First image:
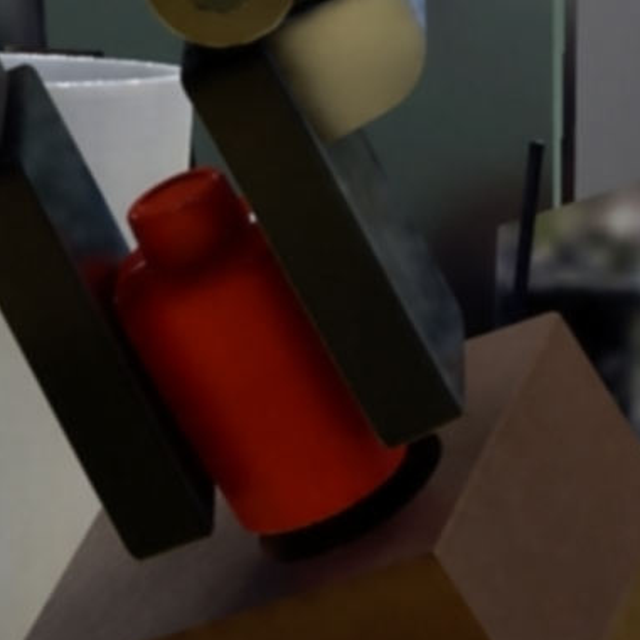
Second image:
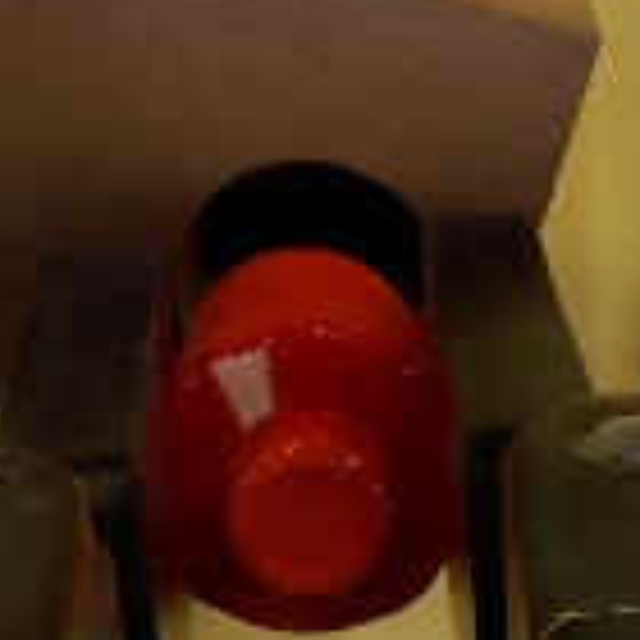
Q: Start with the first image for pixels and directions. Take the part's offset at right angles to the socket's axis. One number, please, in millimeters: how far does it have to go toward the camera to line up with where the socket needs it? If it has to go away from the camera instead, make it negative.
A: -3.4 mm
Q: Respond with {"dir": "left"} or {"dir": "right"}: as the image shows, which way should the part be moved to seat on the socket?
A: {"dir": "right"}
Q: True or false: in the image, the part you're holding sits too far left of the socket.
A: True
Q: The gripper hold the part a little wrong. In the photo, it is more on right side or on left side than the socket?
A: Left side
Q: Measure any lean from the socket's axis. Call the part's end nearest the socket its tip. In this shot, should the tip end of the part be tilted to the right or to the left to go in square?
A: It should be tilted to the right.
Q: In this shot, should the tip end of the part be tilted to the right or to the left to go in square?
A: It should be tilted to the right.
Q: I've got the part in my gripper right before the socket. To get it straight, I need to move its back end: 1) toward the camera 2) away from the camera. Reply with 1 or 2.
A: 1
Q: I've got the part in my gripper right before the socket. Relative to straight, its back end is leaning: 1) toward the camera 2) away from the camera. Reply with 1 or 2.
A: 2
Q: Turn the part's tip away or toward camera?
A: away
